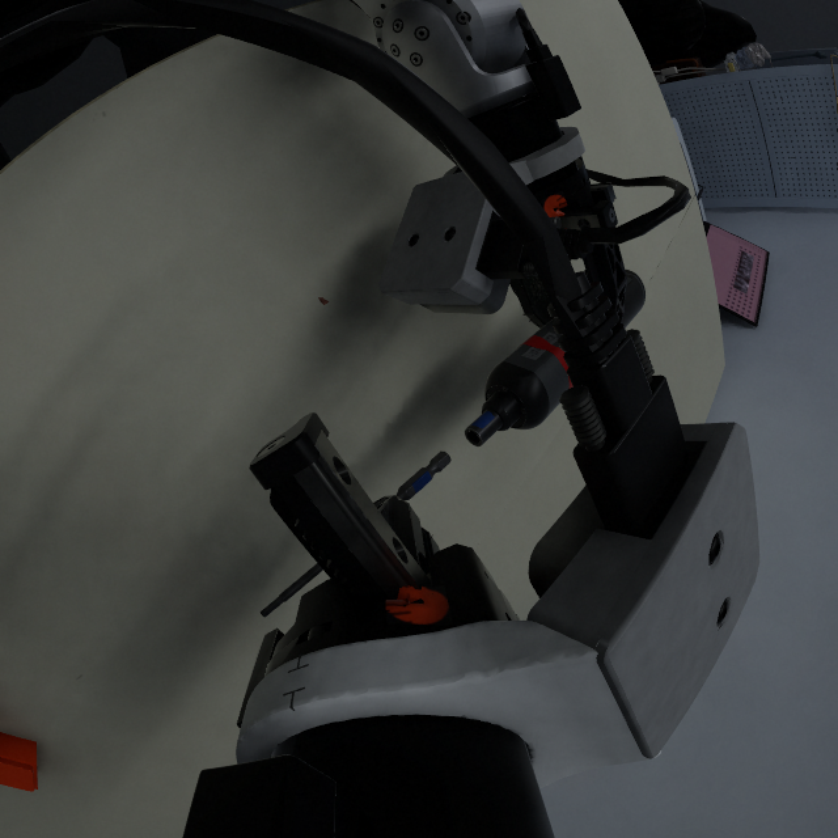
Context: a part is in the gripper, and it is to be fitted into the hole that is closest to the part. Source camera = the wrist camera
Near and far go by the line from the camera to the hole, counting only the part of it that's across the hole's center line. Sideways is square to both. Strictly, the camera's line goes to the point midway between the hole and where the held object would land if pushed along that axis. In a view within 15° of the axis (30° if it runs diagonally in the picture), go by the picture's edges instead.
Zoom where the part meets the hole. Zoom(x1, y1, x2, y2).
zoom(380, 400, 520, 540)
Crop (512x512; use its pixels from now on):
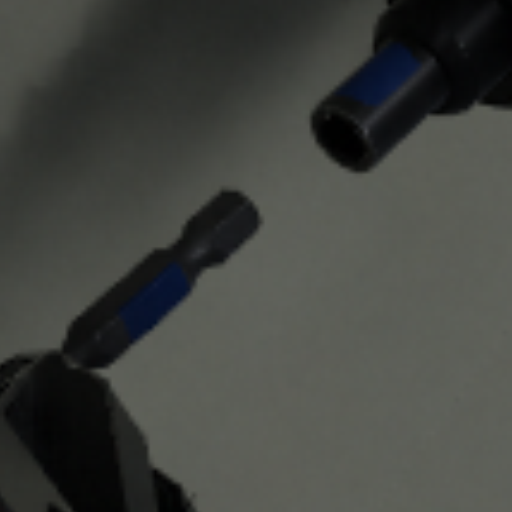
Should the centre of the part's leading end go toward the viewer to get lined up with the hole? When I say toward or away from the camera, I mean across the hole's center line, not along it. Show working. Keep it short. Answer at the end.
Leading end at [244, 207], hole at [341, 140]
Gap along the axis ≈ 13.6 mm
Pushed straight in, it lands at [316, 141]
Its miss has a component of 19.3 px away from the viewer
Scale that way ≈ 4.27 px/mm
Offset = 19.3 / 4.27 = 4.5 mm
So: Yes
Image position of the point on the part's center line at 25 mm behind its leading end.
[94, 340]
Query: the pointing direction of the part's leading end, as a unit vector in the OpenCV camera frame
[0.69, -0.56, 0.45]
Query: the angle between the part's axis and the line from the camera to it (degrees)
64°
